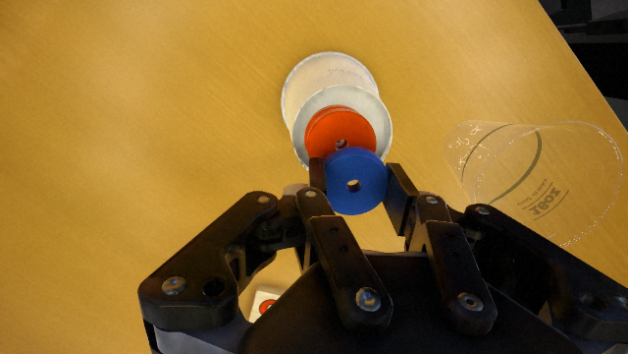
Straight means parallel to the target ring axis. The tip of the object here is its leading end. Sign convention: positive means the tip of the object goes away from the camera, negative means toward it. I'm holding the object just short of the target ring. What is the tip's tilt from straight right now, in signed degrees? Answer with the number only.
-5
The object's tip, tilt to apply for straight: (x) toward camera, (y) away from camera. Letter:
y
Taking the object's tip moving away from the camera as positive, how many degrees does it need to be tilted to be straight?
5°
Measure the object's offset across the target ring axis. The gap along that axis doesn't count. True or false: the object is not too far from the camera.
False
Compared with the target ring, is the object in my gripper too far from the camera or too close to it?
It's too far from the camera.
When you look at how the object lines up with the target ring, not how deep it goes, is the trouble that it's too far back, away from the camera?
Yes
